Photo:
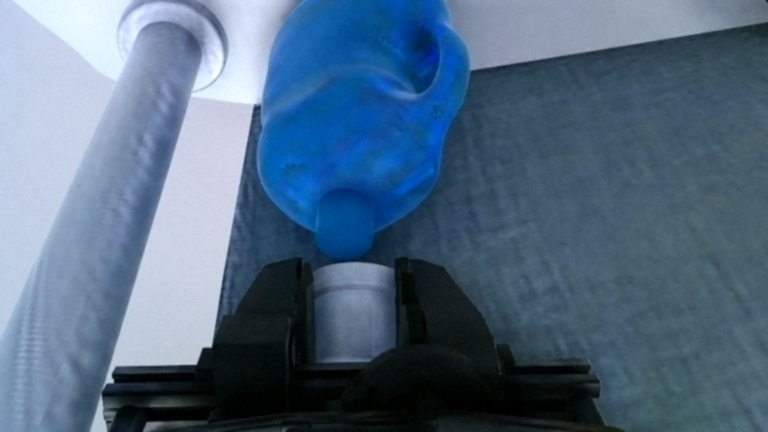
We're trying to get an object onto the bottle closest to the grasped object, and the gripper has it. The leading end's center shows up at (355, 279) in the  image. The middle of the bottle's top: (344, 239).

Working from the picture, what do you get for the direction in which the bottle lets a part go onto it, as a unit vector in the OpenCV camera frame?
[-0.02, -0.68, 0.73]

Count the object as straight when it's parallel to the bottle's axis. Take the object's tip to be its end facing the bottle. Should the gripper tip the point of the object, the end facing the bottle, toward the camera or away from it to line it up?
Away from it

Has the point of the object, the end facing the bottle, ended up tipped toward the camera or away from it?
Toward the camera

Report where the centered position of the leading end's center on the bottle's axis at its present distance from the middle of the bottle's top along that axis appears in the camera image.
(343, 260)

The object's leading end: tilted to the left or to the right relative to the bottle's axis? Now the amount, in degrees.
left, 1°

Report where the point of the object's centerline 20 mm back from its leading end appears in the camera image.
(355, 353)

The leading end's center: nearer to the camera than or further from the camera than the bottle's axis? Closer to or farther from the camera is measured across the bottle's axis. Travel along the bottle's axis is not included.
further

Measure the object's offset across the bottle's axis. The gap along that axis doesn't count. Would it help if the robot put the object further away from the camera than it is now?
No

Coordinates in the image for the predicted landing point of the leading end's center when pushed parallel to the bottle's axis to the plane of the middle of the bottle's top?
(356, 258)
